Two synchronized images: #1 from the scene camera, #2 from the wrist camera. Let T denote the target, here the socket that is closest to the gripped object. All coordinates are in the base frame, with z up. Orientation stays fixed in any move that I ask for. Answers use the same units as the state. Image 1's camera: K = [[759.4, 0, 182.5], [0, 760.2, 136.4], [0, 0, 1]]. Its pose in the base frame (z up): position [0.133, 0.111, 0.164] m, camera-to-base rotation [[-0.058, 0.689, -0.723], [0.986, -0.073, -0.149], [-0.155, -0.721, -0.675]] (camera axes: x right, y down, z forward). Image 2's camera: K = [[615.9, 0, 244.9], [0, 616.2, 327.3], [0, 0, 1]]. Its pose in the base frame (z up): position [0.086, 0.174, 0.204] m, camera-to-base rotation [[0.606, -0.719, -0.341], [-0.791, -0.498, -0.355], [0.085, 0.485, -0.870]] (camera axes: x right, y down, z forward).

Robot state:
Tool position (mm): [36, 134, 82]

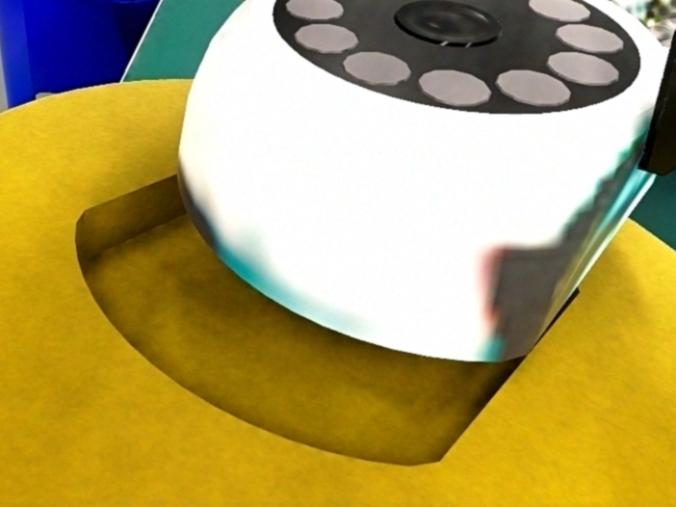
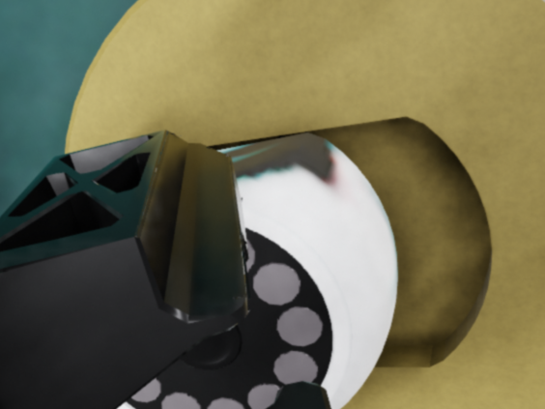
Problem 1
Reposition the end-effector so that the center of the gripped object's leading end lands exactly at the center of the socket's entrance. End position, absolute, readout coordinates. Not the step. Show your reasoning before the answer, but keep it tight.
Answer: Now at [36, 134, 82]
Move by [15, -15, -1]
x: 36 + 15 = 51
y: 134 - 15 = 119
z: 82 - 1 = 81
So: [51, 119, 81]
